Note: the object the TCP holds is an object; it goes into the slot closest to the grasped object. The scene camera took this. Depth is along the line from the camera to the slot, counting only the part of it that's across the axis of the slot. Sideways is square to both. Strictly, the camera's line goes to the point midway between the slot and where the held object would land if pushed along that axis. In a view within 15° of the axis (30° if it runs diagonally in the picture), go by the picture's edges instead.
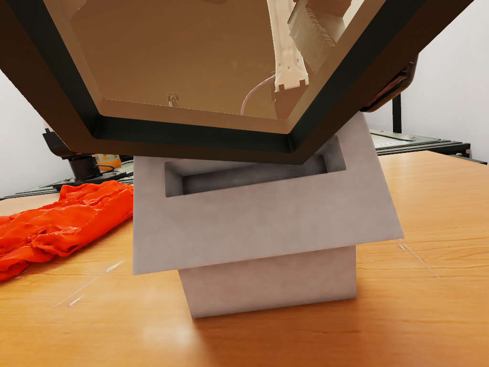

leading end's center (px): (203,142)
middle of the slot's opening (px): (251,165)
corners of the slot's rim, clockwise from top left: (164,162), (336,134), (346,170), (165,197)
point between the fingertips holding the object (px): (217,72)
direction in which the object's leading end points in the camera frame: [-0.26, 0.40, 0.88]
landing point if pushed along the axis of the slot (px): (215,162)
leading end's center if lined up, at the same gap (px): (248,146)
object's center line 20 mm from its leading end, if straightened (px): (179,104)
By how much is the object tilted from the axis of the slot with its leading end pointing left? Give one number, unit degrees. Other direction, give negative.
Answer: 21.7
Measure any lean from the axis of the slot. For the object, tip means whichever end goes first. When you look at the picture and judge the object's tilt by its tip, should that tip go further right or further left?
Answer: The tip should go further right.
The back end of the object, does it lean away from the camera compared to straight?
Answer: Yes
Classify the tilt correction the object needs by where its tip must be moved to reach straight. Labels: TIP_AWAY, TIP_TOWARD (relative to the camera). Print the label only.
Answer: TIP_AWAY
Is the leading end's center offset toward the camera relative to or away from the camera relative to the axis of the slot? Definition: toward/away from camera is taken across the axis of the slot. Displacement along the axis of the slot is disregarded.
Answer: away
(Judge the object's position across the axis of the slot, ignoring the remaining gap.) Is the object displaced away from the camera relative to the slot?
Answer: Yes
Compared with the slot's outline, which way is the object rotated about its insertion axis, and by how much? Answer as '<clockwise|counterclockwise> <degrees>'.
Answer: clockwise 3.6
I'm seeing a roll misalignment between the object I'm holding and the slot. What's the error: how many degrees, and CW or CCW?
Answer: 3.6° CW
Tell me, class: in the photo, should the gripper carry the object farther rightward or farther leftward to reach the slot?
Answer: It should carry it farther rightward.
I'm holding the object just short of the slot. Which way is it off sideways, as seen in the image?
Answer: Left.
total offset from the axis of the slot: 15 mm
